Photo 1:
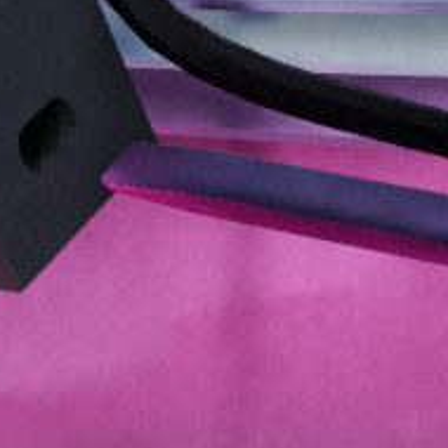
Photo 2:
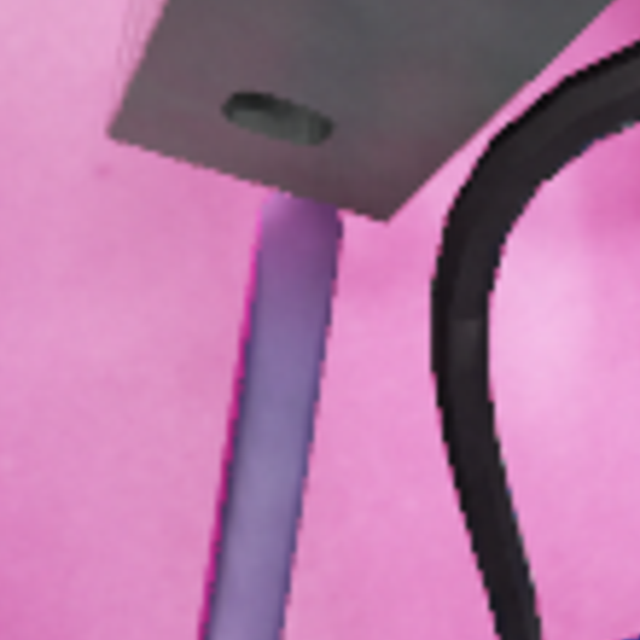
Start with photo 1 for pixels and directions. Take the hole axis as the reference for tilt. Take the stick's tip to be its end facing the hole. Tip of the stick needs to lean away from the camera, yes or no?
Yes
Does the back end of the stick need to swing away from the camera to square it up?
No
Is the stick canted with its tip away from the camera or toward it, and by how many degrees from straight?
Tip toward the camera, 10°
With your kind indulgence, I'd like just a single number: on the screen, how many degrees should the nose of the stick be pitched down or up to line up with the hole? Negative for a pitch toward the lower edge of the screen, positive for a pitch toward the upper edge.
-6°
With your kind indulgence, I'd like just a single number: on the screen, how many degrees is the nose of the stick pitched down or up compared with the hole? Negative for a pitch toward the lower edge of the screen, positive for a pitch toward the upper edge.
+6°
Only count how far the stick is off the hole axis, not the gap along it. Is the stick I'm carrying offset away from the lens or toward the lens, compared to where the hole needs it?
It's offset away from the lens.
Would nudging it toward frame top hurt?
No
